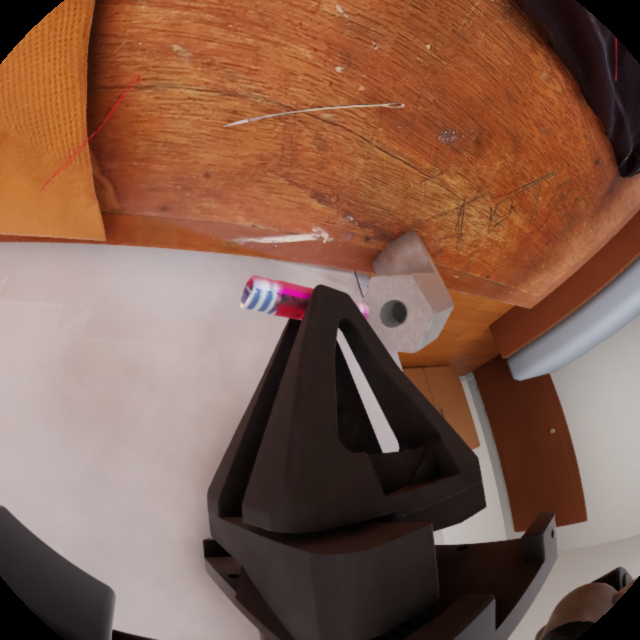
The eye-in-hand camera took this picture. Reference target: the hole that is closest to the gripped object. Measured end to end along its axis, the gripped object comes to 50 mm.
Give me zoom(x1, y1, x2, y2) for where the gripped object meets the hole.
zoom(220, 180, 460, 420)
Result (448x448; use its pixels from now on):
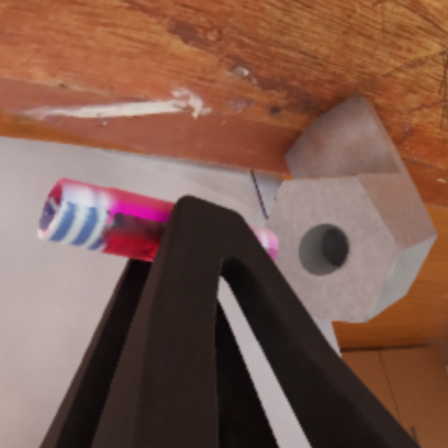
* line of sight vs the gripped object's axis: 49°
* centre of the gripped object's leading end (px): [260, 253]
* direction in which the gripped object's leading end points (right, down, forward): [0.82, 0.16, 0.55]
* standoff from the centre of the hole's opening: 29.8 mm
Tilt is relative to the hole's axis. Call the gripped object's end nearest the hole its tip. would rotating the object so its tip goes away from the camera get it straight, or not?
yes
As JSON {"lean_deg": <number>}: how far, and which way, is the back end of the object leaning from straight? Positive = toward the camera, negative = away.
{"lean_deg": -10}
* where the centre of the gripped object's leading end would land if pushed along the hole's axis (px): [319, 237]
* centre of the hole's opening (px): [322, 249]
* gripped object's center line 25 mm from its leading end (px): [167, 233]
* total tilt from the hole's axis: 23°
